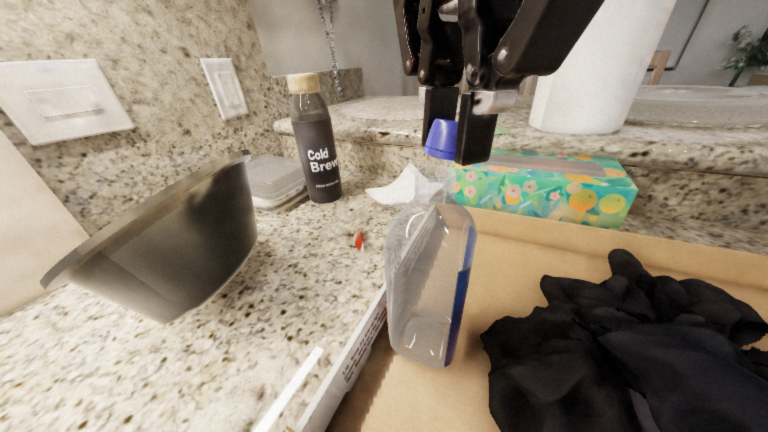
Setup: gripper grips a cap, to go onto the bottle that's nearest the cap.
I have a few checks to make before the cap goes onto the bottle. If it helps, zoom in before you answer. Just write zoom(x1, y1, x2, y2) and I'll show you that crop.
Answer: zoom(380, 100, 500, 220)
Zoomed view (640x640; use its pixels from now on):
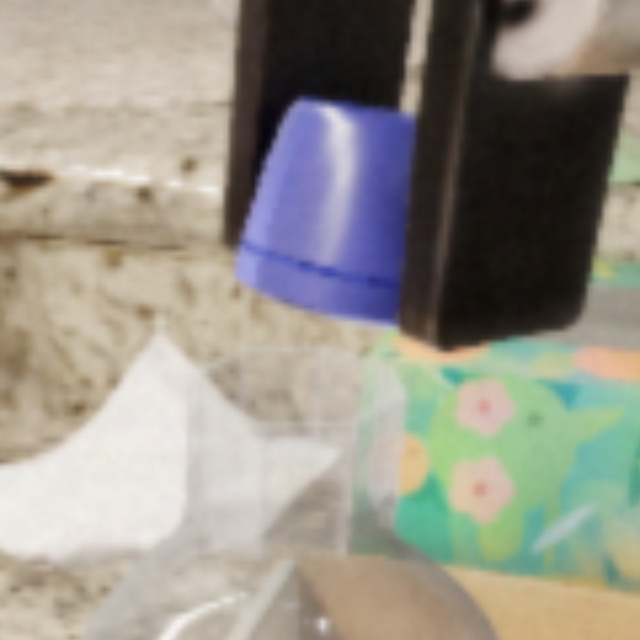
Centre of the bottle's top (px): (293, 384)
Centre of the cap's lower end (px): (360, 303)
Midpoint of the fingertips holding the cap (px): (387, 285)
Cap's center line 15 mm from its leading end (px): (393, 175)
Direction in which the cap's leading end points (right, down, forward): [-0.14, 0.90, 0.42]
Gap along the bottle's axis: 5 mm
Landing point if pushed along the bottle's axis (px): (357, 345)

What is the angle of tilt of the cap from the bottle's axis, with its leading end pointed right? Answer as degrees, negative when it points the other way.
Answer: -10

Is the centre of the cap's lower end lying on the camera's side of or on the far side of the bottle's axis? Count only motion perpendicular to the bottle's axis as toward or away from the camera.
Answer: Far side

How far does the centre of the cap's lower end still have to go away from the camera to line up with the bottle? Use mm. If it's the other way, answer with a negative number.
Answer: -13

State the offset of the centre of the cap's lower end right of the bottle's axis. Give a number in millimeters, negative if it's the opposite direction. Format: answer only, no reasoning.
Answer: 7

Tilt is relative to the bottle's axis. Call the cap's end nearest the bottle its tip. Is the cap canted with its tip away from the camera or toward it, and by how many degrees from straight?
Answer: Tip toward the camera, 10°
